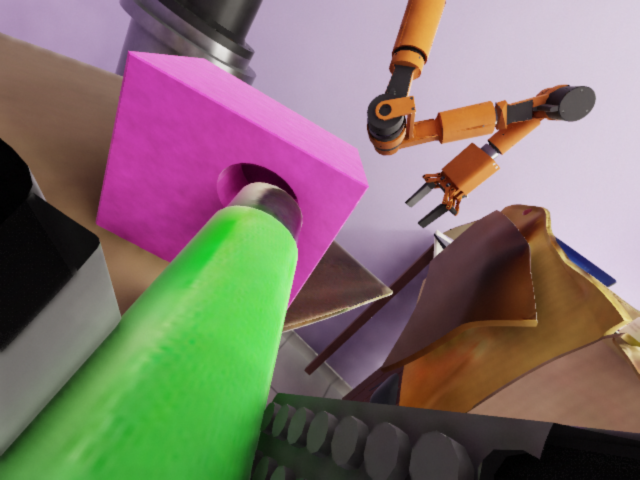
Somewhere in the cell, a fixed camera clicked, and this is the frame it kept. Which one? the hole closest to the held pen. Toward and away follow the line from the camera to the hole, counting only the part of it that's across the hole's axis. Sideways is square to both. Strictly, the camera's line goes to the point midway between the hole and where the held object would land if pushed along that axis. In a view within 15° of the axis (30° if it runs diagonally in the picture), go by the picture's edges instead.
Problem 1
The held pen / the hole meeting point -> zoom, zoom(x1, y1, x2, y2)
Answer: zoom(20, 90, 390, 460)
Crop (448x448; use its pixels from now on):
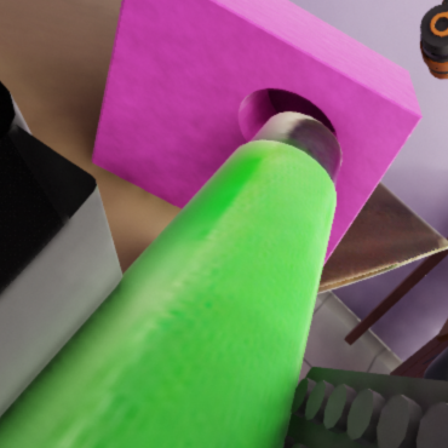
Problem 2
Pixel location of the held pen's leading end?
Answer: (305, 141)
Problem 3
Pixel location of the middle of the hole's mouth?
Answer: (289, 133)
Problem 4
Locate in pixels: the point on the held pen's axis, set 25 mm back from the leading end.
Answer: (278, 194)
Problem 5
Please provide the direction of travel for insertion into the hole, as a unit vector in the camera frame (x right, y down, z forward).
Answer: [0.04, -0.49, 0.87]
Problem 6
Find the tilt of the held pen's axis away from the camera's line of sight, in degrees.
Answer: 25°
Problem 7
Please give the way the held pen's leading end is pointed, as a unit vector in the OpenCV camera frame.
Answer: [0.05, -0.47, 0.88]
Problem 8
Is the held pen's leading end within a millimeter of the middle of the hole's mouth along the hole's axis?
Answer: yes
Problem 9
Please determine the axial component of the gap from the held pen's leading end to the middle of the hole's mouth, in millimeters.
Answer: 0.7 mm
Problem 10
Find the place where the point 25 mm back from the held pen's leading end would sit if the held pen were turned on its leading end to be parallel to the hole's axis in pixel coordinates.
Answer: (280, 197)
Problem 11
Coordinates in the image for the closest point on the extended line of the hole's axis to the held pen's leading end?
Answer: (288, 134)
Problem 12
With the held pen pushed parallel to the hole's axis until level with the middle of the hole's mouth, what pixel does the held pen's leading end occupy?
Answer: (306, 140)
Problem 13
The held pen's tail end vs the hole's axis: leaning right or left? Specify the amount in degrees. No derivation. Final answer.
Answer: left, 1°
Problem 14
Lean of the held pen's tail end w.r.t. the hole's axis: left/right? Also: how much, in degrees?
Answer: left, 1°
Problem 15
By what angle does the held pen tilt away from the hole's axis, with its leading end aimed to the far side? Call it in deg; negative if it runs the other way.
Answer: 1
